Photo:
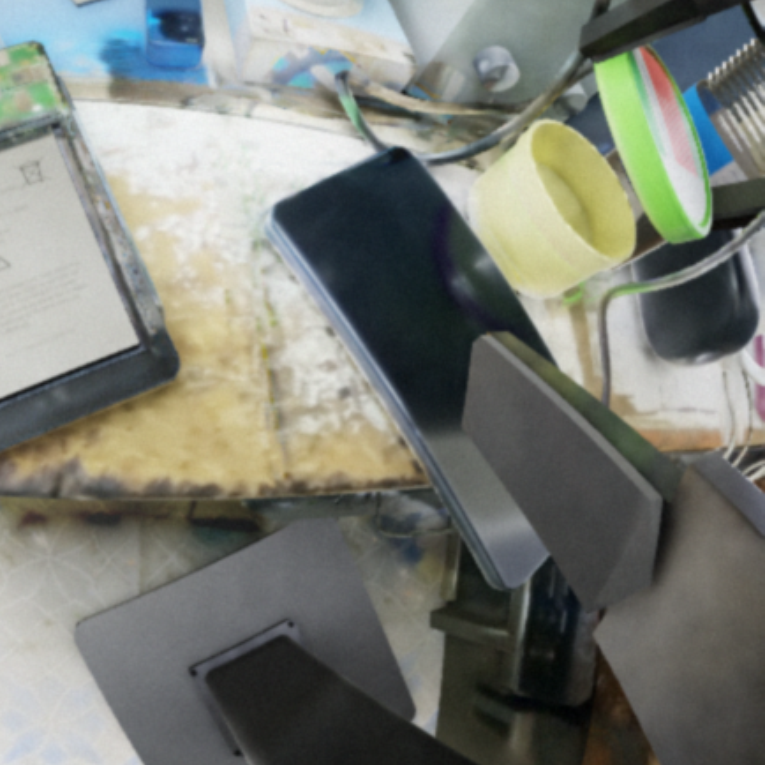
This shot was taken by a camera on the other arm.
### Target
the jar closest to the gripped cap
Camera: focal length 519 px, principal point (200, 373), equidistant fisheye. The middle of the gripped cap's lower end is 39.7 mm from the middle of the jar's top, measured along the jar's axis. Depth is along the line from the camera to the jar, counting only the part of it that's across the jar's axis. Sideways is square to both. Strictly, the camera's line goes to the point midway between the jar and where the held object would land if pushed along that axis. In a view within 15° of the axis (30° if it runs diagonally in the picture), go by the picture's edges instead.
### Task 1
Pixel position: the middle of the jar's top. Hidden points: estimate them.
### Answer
(587, 186)

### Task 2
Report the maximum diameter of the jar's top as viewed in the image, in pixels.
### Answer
164 px

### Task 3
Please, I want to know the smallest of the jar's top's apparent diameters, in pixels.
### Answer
69 px

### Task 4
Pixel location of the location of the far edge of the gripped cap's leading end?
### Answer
(666, 124)

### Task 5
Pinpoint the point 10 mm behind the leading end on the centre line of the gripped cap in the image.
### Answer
(671, 131)

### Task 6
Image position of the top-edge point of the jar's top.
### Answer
(538, 120)

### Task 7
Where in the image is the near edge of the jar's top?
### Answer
(555, 210)

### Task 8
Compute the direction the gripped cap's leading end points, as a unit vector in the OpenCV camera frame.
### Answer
[-0.32, 0.01, 0.95]

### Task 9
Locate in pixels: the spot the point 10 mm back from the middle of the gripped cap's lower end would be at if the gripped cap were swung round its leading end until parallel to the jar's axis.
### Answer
(667, 124)

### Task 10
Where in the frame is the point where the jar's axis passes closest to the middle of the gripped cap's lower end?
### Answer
(656, 134)

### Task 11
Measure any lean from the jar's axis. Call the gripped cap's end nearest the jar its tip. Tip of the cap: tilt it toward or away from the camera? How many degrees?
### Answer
Away, 2°

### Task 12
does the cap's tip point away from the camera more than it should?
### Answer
no

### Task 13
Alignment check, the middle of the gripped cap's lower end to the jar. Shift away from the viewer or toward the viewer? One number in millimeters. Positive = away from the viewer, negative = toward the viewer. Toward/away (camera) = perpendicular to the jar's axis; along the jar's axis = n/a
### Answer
11.9

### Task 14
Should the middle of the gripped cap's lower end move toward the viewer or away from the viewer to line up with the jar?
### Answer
away
